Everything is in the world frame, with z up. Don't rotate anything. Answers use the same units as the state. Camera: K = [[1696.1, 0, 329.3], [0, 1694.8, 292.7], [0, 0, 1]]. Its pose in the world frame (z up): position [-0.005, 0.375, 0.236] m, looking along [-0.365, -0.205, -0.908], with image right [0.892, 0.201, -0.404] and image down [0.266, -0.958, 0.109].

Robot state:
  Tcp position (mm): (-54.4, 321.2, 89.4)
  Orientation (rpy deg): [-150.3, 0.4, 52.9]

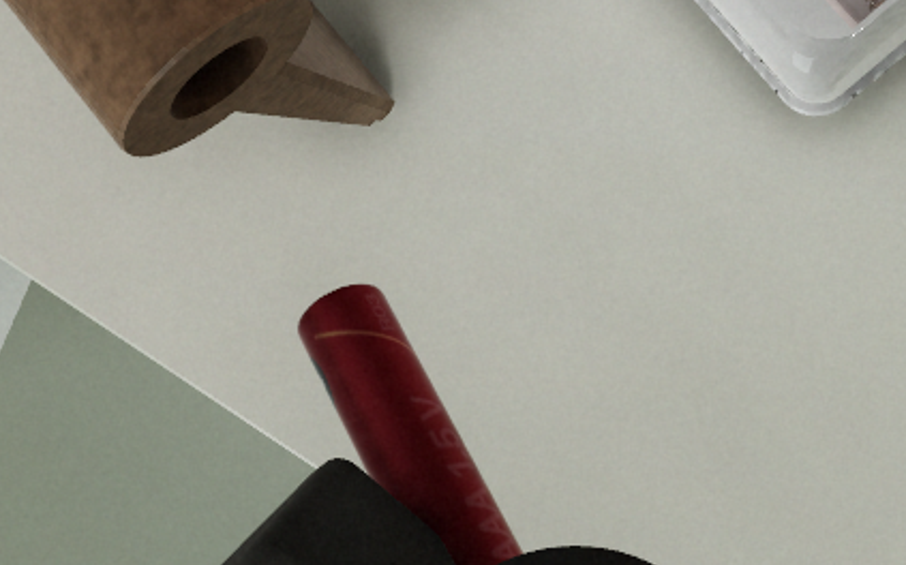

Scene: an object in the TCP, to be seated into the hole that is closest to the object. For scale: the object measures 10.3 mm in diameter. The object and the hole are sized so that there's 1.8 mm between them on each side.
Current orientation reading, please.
[-150.3, 0.4, 52.9]

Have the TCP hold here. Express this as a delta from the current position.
(0.0, 0.0, 0.0)

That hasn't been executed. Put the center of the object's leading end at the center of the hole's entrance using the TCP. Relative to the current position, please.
(-22.4, 19.1, -8.0)
